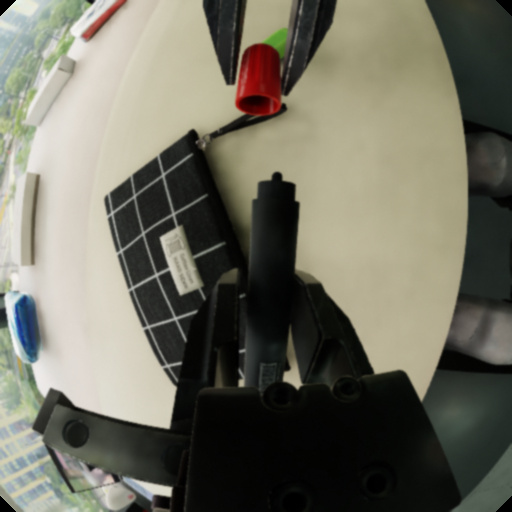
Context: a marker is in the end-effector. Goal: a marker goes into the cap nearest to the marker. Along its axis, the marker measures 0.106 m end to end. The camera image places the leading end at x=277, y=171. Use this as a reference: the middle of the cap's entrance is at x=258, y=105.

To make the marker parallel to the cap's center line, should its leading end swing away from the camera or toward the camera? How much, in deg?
Away, 2°
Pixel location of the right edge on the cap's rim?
x=277, y=106
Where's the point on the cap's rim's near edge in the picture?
x=257, y=95
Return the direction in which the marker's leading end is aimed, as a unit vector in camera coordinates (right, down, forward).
[0.05, -0.99, -0.11]
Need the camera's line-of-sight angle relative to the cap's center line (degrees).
59°
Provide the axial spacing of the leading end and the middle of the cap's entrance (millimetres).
29.6 mm
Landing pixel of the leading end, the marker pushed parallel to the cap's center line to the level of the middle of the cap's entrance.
x=279, y=108
